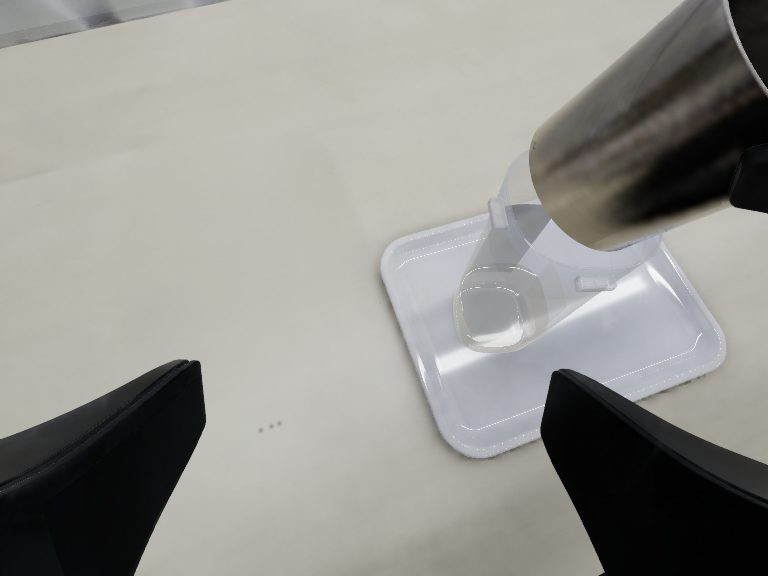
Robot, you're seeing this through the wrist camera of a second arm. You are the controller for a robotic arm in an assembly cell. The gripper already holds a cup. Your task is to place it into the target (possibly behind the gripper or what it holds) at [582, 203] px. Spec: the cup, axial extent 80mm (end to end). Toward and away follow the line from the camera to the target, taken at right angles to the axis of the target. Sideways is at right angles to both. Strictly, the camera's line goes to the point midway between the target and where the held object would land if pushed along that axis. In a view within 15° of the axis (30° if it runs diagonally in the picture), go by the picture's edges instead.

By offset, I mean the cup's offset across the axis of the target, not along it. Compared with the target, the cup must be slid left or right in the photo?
Right
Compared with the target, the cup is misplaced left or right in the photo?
Left
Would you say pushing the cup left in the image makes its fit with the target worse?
Yes
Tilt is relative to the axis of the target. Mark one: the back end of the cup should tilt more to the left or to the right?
left
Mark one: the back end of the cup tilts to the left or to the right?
right
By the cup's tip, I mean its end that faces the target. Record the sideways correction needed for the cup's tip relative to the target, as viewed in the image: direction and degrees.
Right, 19°
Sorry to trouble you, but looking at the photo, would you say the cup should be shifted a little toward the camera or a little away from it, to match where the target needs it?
away
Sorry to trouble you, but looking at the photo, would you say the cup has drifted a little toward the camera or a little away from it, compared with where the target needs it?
toward
